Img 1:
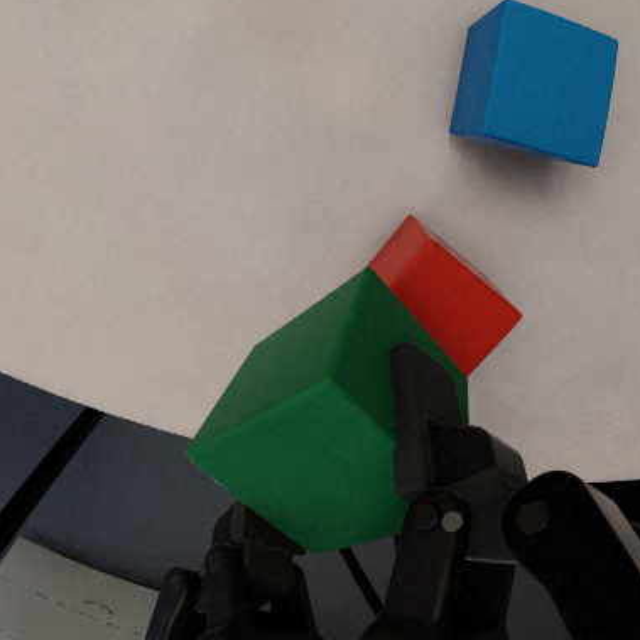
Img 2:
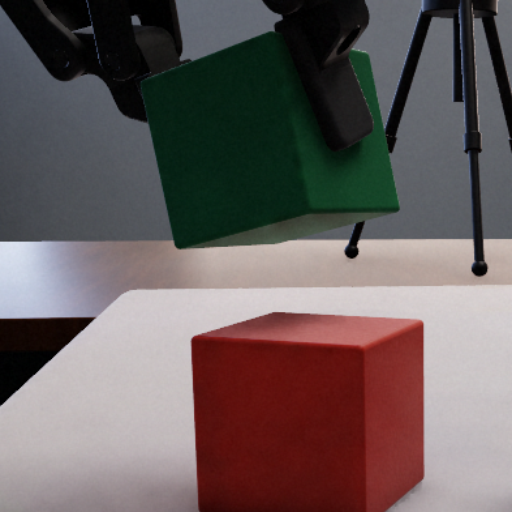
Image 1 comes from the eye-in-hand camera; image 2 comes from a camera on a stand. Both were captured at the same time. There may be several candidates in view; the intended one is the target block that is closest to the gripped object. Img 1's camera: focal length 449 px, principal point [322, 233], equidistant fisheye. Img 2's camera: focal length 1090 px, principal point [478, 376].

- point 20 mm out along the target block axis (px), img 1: [448, 357]
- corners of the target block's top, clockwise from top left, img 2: [187, 335], [272, 310], [425, 318], [362, 346]
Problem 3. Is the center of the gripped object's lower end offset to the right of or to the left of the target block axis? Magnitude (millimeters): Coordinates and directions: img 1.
28 mm left
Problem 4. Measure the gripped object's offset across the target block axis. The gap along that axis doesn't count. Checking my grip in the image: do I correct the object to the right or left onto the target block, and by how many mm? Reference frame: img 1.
Right, 28 mm
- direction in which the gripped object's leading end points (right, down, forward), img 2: [0.20, 0.98, 0.05]
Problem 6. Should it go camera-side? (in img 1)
No.
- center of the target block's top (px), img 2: [313, 326]
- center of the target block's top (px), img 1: [436, 331]
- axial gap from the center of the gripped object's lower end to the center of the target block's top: 25 mm
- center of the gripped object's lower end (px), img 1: [358, 363]
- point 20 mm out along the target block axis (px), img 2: [311, 255]
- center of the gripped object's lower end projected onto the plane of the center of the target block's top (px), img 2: [293, 312]
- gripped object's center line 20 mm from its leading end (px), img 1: [345, 406]
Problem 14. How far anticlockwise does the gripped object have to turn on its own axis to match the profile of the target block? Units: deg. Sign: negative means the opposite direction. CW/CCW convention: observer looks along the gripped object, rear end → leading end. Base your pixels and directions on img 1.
11
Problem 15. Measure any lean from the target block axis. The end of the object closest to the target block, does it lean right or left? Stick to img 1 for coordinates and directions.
It leans right.
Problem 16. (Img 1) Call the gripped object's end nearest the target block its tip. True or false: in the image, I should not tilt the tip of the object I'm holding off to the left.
False
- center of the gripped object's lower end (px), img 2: [291, 230]
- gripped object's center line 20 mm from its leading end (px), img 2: [277, 164]
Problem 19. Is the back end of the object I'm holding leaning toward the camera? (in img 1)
No.
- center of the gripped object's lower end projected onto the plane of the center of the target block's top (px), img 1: [356, 330]
